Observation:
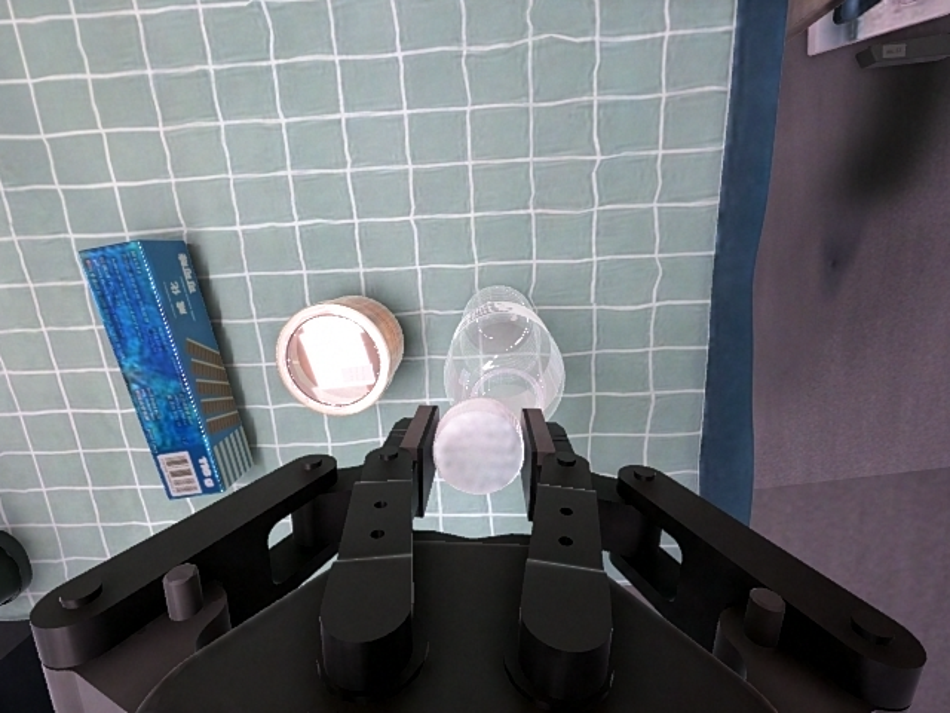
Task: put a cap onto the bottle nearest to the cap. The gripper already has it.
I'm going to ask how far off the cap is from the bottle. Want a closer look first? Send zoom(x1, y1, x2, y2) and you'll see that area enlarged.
zoom(380, 350, 590, 560)
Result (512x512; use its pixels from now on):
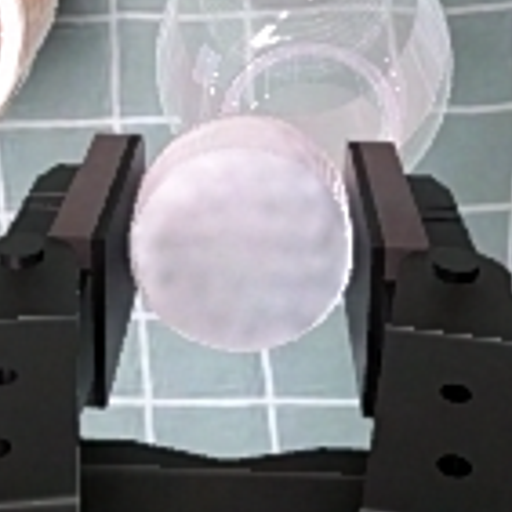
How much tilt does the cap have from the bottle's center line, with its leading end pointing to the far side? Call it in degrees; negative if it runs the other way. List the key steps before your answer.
If it were straight, the cap would be seen about 25° from end-on
It's seen about 25° from end-on
Its back end leans 25 - 25 = 0°
=> 0
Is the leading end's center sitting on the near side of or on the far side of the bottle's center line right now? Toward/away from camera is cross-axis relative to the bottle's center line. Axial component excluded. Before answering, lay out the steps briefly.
Leading end at [242, 211], bottle at [312, 160]
Gap along the axis ≈ 14.3 mm
Pushed straight on, it lands at [244, 172]
Its miss has a component of 10.2 px to the far side
Scale that way ≈ 5.93 px/mm
Offset = 10.2 / 5.93 = 1.7 mm
=> Far side
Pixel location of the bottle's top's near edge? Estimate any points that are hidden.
[311, 81]
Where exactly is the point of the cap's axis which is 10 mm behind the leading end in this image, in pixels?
[241, 243]
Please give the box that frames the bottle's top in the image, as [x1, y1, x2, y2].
[229, 81, 396, 237]
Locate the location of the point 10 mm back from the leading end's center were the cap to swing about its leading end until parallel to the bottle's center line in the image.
[240, 242]
